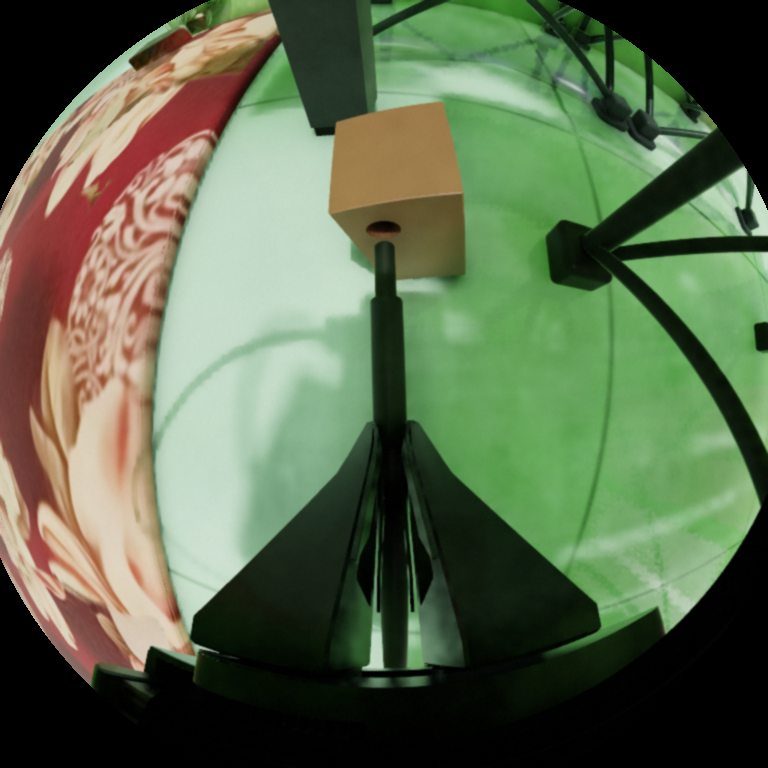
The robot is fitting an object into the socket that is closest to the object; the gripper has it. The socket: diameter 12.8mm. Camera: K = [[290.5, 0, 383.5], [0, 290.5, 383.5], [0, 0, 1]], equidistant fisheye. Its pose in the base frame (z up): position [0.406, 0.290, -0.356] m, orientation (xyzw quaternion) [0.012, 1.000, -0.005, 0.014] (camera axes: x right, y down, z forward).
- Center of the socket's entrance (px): [383, 230]
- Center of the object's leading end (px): [384, 245]
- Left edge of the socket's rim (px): [365, 230]
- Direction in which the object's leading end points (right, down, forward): [-0.03, -1.00, 0.04]
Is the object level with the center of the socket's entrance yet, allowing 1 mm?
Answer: No
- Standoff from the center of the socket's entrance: 3.8 mm
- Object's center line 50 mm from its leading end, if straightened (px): [387, 376]
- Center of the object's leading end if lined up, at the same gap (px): [383, 238]
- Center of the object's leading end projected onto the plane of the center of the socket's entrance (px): [384, 237]
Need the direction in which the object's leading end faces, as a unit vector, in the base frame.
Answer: [0.00, -1.00, -0.03]
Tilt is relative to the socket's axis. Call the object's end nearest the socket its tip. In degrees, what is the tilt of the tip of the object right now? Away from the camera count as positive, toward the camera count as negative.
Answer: +2°
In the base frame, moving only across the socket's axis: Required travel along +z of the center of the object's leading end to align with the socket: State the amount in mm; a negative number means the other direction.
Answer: 5.5
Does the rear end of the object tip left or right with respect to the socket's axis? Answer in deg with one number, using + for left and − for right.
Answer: 0
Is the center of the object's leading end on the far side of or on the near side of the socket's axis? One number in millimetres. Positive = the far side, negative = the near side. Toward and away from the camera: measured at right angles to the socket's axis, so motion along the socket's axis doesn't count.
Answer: 5.5
